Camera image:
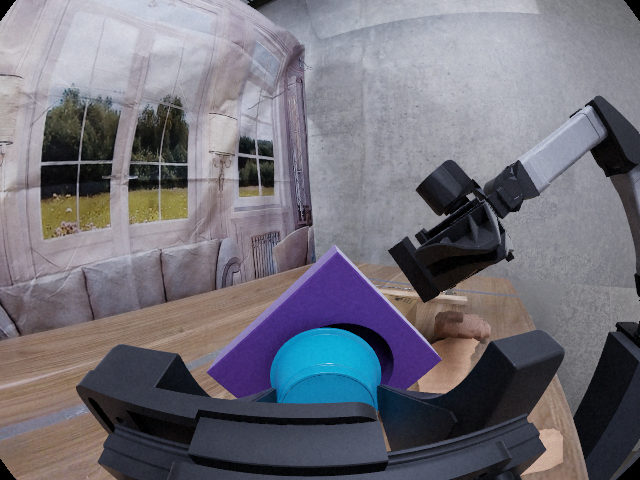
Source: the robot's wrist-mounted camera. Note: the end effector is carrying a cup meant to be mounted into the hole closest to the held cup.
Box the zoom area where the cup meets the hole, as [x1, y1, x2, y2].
[180, 230, 430, 480]
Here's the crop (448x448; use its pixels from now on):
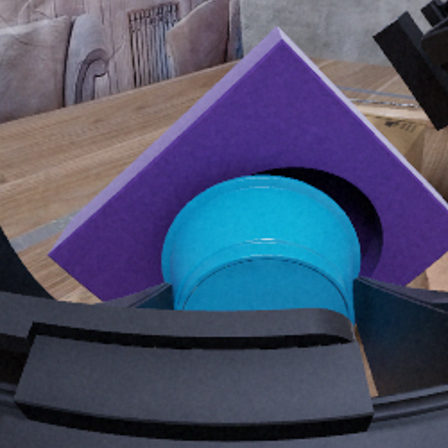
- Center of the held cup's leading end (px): [261, 265]
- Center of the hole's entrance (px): [289, 251]
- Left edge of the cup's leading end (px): [163, 270]
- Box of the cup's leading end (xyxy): [162, 174, 359, 341]
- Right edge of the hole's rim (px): [383, 240]
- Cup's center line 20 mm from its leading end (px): [263, 292]
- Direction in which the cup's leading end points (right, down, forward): [-0.01, 0.01, 1.00]
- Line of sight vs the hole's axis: 34.7 degrees
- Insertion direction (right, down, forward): [0.00, -0.11, 0.99]
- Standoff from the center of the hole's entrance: 8.8 mm
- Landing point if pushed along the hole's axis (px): [261, 253]

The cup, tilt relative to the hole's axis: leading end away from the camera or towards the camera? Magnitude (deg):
7.0 degrees away

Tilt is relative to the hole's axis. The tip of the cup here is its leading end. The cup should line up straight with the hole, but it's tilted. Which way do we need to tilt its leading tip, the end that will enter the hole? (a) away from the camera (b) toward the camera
b
